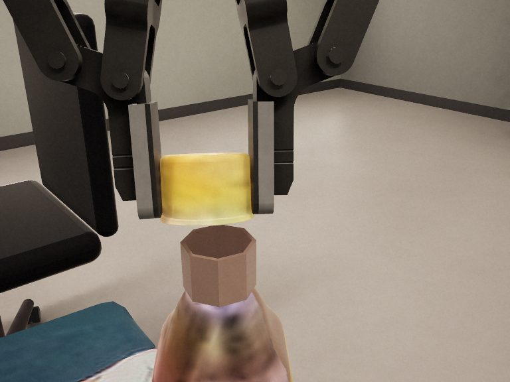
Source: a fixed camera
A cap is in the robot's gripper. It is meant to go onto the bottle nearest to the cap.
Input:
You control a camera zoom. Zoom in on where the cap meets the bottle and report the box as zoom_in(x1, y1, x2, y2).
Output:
zoom_in(130, 110, 310, 290)
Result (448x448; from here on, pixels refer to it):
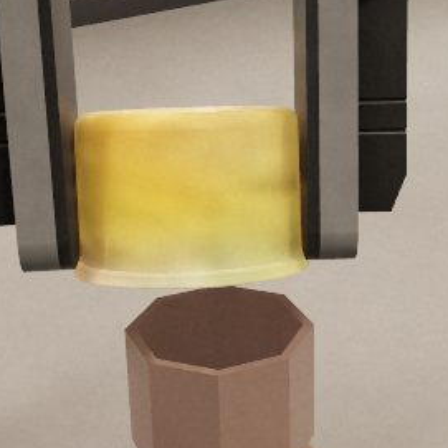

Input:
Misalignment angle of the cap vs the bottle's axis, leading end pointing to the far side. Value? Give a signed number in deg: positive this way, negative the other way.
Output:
-17

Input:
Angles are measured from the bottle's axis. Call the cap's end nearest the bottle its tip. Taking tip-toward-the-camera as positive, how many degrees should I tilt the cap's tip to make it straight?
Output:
-17 degrees
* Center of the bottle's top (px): (220, 326)
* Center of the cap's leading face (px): (192, 269)
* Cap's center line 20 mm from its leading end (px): (186, 126)
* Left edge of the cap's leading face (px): (74, 275)
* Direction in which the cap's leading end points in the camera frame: [0.03, 0.99, 0.10]
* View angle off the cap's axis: 81 degrees
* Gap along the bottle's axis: 9.2 mm
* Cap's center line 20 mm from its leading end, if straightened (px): (187, 134)
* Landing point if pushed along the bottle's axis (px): (195, 327)
